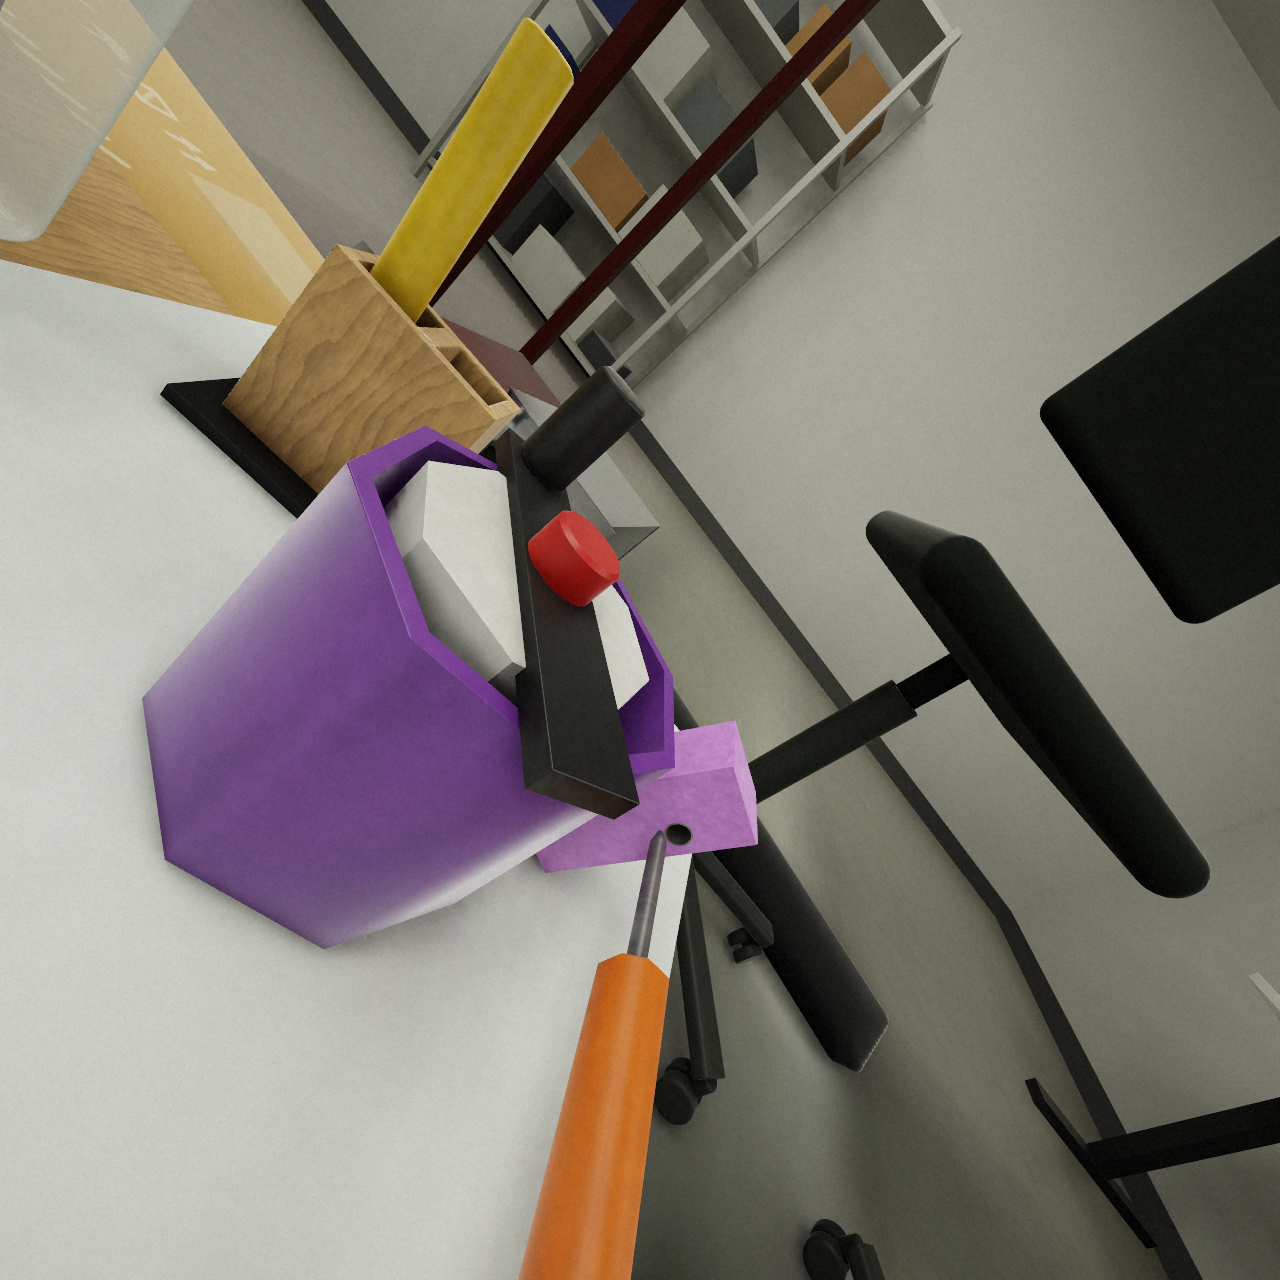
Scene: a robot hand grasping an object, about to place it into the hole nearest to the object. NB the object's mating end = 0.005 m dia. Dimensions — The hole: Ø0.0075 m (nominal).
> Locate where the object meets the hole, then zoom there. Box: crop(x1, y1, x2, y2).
crop(590, 790, 730, 930)
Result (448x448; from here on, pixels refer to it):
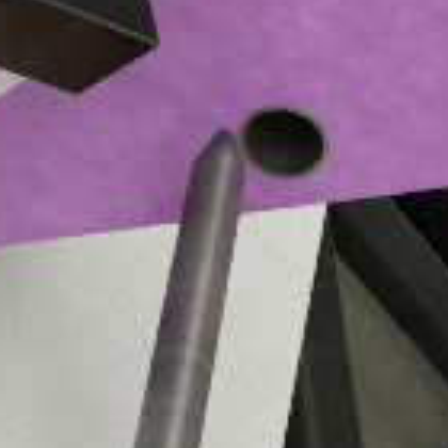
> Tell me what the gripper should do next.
Tilt the object's tail end 4° nearer to the camera, pivoting on its leading end. Shift the object 5.3 mm to the right and 1.7 mm further from the camera. Then guide it straight in.
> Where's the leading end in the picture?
(226, 134)
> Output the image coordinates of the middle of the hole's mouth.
(283, 142)
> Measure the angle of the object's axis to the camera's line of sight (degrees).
44
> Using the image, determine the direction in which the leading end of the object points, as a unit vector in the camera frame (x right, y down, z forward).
[0.17, -0.42, 0.89]
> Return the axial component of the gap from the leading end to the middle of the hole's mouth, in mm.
2.5
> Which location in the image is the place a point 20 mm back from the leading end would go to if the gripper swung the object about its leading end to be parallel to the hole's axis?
(194, 297)
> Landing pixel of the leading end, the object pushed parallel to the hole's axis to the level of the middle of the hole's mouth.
(229, 116)
